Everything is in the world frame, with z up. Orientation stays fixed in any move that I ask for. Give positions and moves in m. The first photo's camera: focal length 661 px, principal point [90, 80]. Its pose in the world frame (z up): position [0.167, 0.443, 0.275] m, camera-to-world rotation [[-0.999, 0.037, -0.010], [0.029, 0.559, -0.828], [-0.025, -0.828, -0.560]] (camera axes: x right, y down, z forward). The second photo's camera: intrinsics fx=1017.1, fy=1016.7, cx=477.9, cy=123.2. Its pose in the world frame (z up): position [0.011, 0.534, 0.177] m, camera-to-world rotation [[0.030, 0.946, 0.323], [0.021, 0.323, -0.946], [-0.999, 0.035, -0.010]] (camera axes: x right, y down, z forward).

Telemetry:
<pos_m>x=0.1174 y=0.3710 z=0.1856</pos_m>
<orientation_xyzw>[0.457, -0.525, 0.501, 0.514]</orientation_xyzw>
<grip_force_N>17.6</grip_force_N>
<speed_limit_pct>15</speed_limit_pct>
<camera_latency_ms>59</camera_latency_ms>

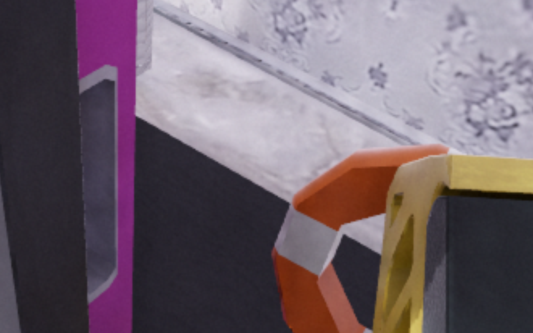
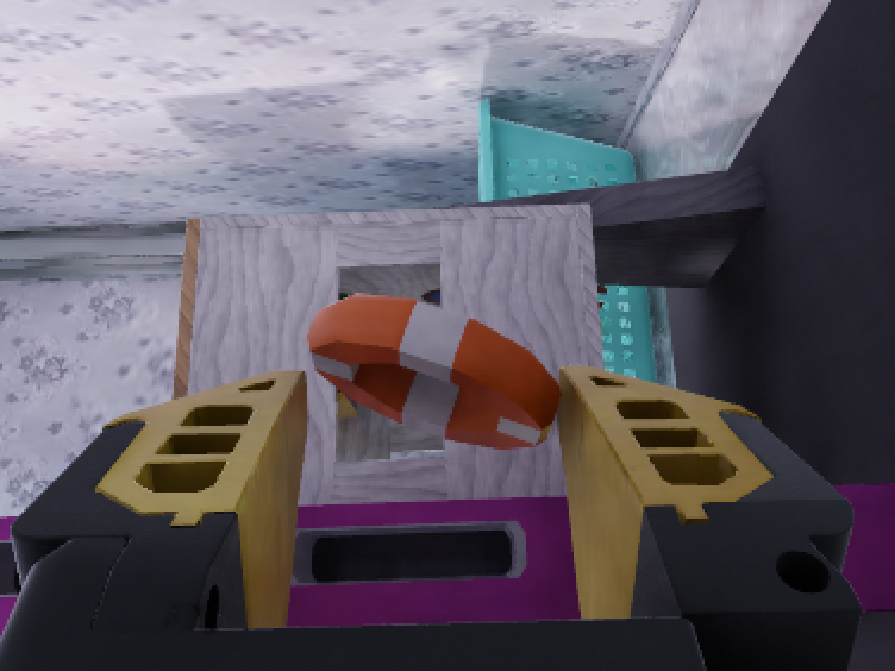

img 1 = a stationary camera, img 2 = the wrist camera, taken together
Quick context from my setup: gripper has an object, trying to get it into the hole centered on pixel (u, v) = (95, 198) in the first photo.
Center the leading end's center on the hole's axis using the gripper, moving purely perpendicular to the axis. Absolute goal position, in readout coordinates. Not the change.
x=0.1358 y=0.3883 z=0.1930
